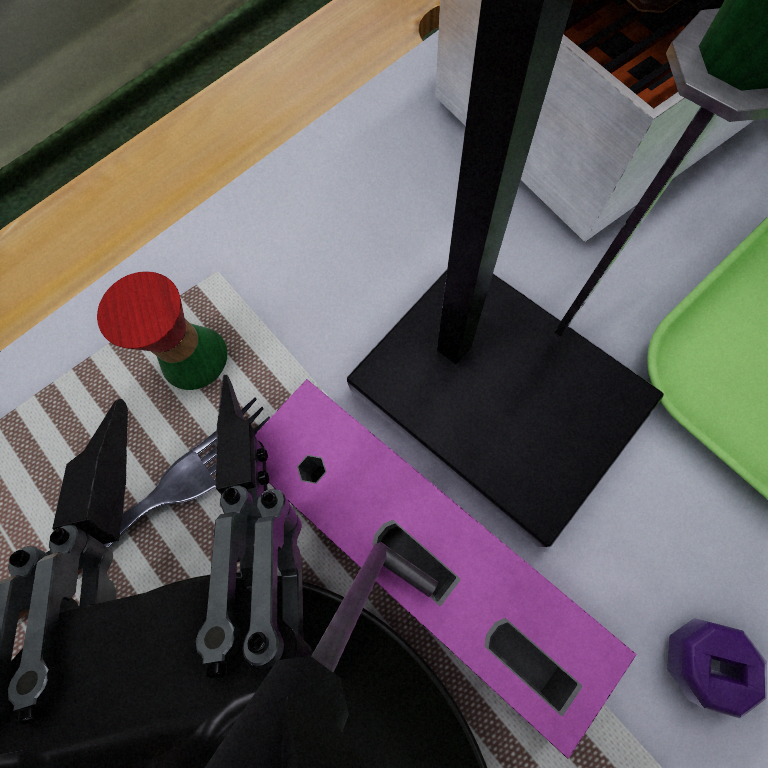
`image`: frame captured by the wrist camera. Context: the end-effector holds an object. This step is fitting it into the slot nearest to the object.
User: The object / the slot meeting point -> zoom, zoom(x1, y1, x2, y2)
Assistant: zoom(250, 378, 640, 768)
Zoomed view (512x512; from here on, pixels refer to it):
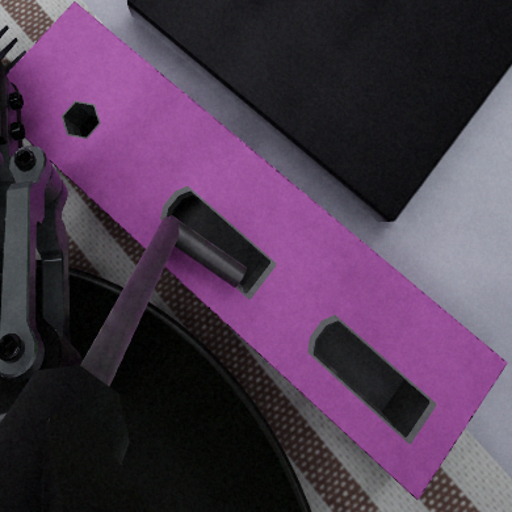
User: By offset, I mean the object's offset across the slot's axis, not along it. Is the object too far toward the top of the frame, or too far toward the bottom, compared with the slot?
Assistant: Too far toward the bottom
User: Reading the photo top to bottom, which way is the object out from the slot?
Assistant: Toward the bottom
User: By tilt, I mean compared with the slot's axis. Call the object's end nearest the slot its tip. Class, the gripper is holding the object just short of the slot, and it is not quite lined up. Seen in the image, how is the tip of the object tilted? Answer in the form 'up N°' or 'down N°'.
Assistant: up 19°
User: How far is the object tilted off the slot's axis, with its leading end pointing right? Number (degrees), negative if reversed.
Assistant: 7
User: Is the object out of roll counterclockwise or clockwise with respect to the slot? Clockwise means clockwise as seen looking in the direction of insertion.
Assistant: counterclockwise
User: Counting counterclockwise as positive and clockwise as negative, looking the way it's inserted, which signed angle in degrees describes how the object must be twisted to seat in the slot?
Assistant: -6°
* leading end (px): [202, 246]
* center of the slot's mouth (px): [215, 239]
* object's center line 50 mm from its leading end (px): [171, 333]
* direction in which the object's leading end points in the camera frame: [0.17, -0.03, 0.99]
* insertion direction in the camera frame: [0.05, 0.31, 0.95]
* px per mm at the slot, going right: 3.4
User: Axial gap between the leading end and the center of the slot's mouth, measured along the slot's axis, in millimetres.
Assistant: Can't tell exactly from nearly end-on: probably 0 to 15 mm. A look from the side would settle it.
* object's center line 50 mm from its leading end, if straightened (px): [199, 252]
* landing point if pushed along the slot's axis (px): [202, 245]
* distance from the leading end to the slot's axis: 4.2 mm
